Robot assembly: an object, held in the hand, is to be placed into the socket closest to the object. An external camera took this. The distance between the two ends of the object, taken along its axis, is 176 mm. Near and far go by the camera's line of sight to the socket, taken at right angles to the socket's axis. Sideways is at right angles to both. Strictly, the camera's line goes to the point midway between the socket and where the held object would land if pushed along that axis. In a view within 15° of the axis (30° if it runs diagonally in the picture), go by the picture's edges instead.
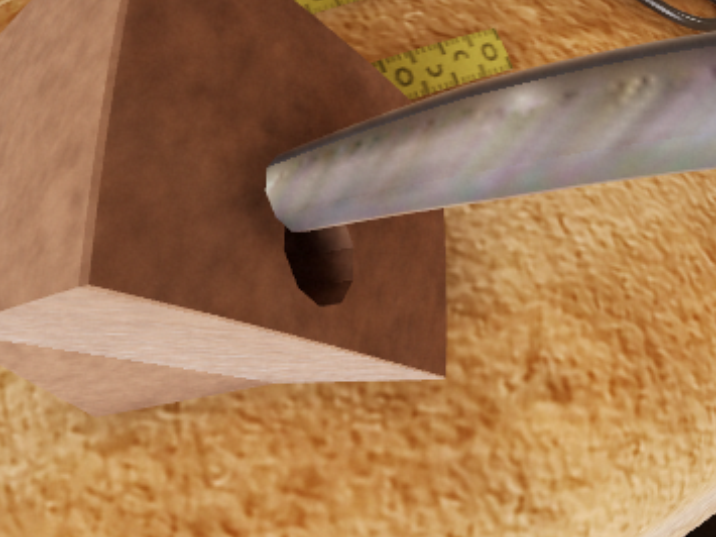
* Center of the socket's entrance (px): (321, 248)
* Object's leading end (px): (292, 193)
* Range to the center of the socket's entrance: 8.3 cm
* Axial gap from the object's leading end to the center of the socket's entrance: 4 mm
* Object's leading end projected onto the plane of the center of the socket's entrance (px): (266, 200)
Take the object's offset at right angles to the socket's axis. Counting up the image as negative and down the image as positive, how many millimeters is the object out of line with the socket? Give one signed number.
-8 mm
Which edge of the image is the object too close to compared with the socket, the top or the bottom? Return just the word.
top
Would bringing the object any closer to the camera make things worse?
Yes
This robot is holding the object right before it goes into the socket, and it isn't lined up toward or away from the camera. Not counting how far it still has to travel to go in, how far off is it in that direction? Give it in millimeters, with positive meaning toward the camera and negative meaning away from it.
+9 mm
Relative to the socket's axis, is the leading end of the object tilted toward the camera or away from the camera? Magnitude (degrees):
0°
